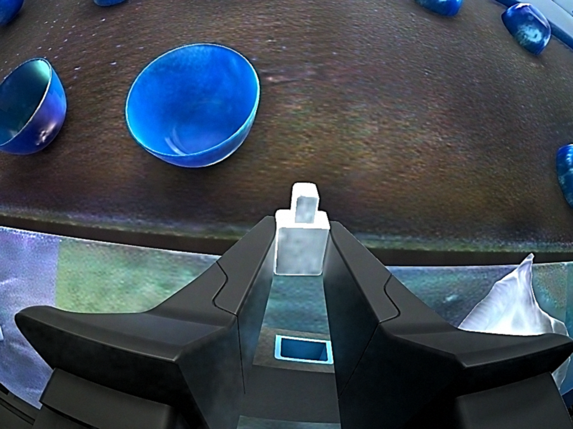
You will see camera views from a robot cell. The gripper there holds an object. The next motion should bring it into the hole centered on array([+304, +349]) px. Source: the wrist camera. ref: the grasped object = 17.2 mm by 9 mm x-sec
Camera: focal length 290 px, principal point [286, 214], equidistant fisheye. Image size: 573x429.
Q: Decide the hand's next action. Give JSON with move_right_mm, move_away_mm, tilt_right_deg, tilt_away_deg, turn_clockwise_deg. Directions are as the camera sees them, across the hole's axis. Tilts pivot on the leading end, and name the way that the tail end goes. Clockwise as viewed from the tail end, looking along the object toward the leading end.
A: {"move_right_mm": 10.6, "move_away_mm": -11.3, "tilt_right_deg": 3, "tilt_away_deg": 11, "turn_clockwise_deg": 5}

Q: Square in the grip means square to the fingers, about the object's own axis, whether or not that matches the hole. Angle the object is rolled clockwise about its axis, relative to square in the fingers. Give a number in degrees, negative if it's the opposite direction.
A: -5

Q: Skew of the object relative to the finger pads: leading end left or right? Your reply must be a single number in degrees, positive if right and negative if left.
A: 0

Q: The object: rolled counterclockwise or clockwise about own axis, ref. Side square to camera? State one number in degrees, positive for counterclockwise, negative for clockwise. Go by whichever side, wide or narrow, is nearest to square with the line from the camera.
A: 9
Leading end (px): [296, 267]
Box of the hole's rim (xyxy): [280, 337, 328, 361]
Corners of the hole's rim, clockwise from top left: [281, 337], [325, 342], [328, 361], [280, 356]
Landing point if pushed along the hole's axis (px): [283, 324]
